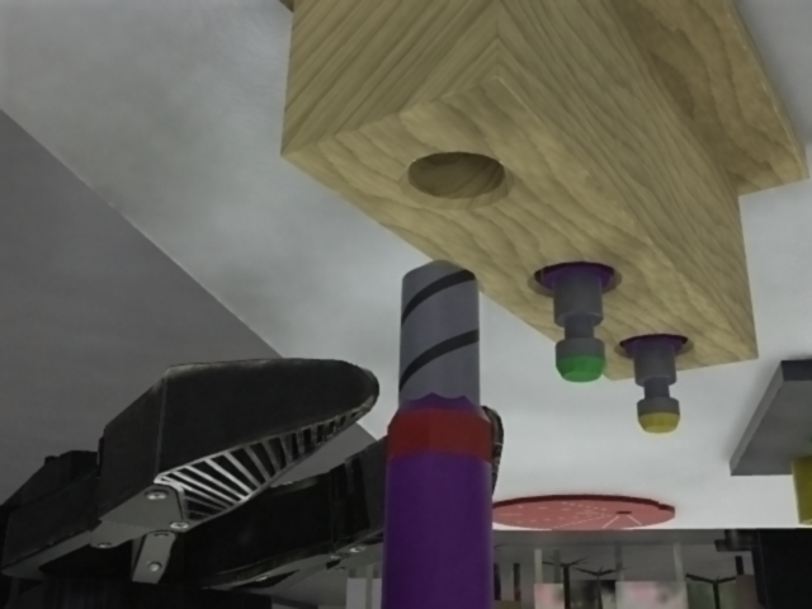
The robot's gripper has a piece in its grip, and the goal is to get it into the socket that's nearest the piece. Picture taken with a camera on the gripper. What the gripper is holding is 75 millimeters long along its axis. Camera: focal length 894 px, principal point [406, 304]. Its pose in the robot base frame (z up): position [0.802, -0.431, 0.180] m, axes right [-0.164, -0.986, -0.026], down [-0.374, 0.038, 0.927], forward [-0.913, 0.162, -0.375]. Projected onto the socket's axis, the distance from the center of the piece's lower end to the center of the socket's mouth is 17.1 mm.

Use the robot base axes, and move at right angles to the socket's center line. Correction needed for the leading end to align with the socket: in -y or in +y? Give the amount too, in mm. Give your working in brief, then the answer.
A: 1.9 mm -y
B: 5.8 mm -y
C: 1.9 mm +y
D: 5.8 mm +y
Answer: Move right ≈ 2.4 mm, along [-0.12, -0.99, 0.00]
Move away from the camera ≈ 3.9 mm, along [-0.99, 0.12, 0.00]
y: 2.4 × -0.99 + 3.9 × 0.12 = -1.9 mm
=> A

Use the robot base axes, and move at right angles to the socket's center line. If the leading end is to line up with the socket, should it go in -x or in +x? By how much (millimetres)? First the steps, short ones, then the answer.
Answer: Move right ≈ 2.4 mm, along [-0.12, -0.99, 0.00]
Move away from the camera ≈ 3.9 mm, along [-0.99, 0.12, 0.00]
x: 2.4 × -0.12 + 3.9 × -0.99 = -4.1 mm
=> -x, 4.1 mm

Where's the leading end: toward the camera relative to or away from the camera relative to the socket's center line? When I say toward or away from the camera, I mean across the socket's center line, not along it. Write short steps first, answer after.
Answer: Leading end at [440, 265], socket at [455, 182]
Gap along the axis ≈ 17.1 mm
Pushed straight in, it lands at [441, 170]
Its miss has a component of 11.9 px toward the camera
Scale that way ≈ 3.06 px/mm
Offset = 11.9 / 3.06 = 3.9 mm
=> Toward

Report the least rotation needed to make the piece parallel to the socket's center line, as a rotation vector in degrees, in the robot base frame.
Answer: [-1, -3, 0]

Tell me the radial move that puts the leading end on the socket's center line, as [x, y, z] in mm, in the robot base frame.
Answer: [-4.2, -1.9, 0.0]

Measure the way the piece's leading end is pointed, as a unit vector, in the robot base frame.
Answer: [-0.06, 0.01, -1.00]

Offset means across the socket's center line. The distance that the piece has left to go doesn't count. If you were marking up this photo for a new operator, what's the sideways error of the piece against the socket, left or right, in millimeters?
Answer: Left, 2.4 mm

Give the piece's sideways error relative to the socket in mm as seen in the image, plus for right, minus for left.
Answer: -2.4 mm

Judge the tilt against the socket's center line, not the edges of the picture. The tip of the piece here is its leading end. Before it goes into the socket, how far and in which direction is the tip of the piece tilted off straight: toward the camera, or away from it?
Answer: 3° away from the camera

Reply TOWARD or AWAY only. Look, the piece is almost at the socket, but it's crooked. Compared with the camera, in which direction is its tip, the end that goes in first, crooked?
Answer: AWAY

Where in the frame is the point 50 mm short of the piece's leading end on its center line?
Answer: [436, 598]

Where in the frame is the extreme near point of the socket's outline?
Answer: [456, 153]

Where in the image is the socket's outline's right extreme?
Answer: [511, 183]

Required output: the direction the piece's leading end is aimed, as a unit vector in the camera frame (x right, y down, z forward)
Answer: [0.03, -0.90, 0.43]

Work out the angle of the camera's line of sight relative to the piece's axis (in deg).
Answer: 62°

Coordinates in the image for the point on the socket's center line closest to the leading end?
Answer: [455, 275]

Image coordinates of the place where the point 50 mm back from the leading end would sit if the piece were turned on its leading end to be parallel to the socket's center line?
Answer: [436, 600]

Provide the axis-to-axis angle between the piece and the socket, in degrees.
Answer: 3°
